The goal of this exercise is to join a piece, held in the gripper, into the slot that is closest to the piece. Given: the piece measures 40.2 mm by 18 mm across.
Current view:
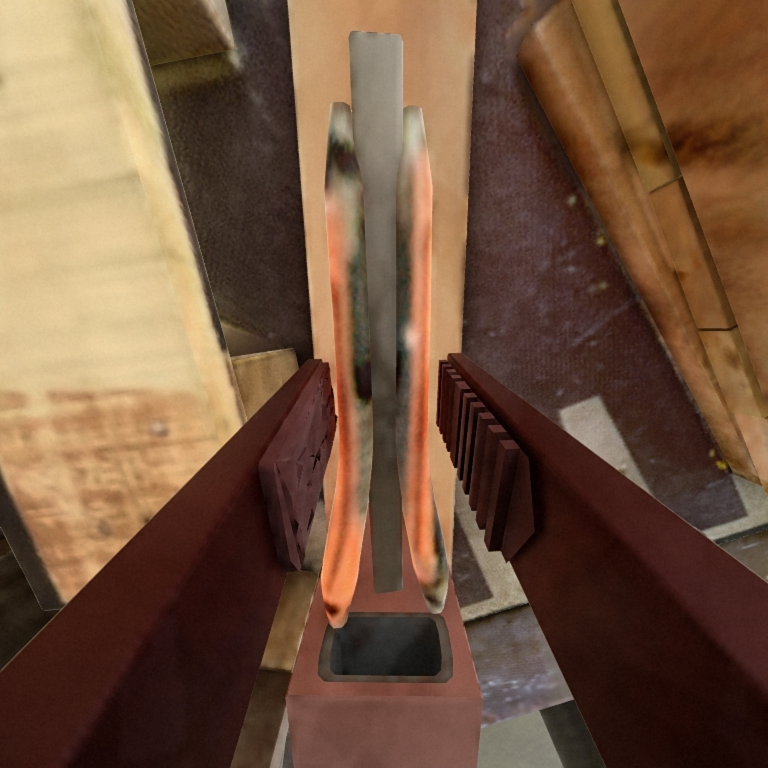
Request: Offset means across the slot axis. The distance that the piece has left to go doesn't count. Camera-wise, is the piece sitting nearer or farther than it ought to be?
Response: nearer
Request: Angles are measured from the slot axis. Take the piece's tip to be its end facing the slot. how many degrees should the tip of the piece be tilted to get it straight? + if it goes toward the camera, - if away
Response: +5°
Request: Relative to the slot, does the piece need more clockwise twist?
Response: Yes.
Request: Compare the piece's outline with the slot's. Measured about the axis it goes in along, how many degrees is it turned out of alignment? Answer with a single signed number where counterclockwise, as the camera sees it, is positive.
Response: +7 degrees
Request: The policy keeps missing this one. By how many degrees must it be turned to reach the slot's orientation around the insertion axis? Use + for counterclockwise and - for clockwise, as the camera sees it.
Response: -7°
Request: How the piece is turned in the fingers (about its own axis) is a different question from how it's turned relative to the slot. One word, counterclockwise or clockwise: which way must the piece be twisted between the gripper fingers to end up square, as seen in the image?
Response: clockwise
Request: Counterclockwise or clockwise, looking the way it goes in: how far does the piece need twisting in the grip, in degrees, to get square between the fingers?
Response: clockwise, 5 degrees
